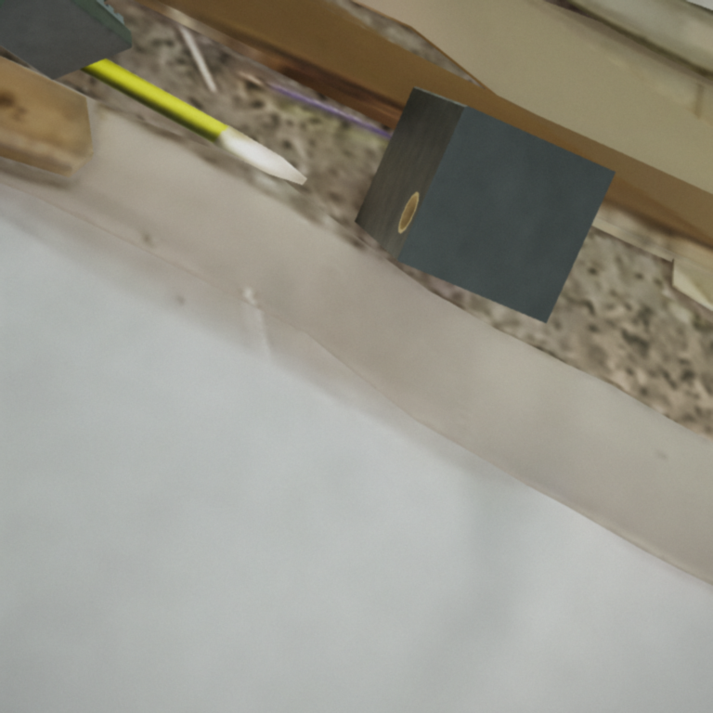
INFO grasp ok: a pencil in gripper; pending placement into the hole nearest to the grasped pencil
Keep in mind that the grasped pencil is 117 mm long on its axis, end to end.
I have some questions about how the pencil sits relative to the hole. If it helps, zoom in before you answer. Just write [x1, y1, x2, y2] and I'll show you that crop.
[200, 60, 490, 350]
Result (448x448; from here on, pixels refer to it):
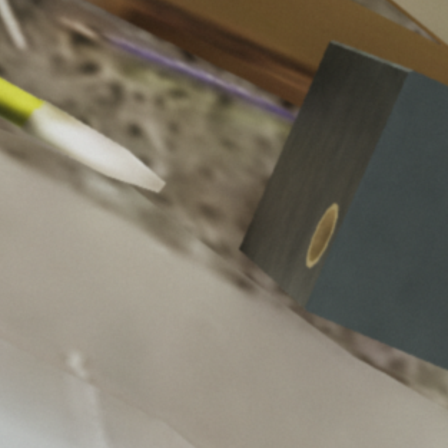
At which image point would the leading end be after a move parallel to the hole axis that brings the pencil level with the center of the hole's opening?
(310, 250)
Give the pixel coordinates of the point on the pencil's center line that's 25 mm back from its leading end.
(27, 112)
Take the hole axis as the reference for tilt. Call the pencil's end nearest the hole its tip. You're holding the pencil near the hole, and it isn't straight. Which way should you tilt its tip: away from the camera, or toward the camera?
away
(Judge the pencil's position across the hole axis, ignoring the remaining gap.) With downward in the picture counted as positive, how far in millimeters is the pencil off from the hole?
+3.1 mm
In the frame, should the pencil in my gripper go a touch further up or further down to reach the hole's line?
up
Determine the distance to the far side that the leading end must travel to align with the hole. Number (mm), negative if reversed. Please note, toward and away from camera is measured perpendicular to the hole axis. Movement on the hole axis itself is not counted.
-3.8
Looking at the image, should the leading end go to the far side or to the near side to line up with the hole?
near side
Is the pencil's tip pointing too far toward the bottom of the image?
Yes
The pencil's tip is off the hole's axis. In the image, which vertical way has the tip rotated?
Down
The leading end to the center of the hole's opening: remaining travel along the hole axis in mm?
26.8 mm
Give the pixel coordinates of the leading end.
(162, 187)
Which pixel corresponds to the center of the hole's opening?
(322, 235)
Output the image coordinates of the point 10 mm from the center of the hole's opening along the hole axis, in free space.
(267, 211)
